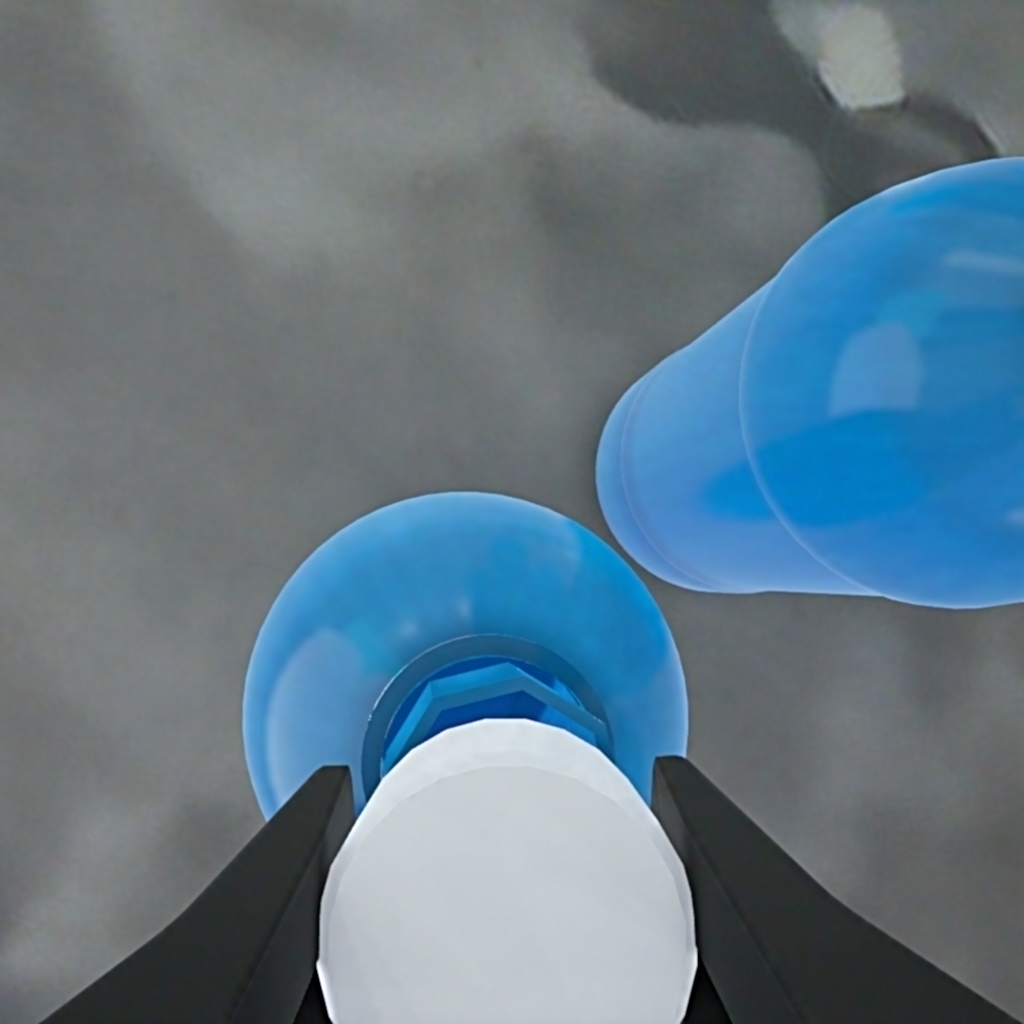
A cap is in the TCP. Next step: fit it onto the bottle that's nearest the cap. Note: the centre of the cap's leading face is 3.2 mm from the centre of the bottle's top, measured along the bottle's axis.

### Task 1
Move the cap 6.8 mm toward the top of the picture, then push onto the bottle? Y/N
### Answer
No. Tilt the cap's tail end 4.2° to the right, pivoting on its leading end. Then make that move, and push it straight on.
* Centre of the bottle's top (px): [505, 798]
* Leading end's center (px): [505, 874]
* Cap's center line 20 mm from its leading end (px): [507, 932]
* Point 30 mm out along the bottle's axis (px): [537, 870]
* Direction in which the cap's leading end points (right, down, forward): [-0.01, 0.07, 1.00]
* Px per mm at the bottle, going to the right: 9.7
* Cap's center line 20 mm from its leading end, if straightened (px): [525, 934]
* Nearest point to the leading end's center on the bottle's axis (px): [508, 804]
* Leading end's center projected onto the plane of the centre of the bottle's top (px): [502, 866]
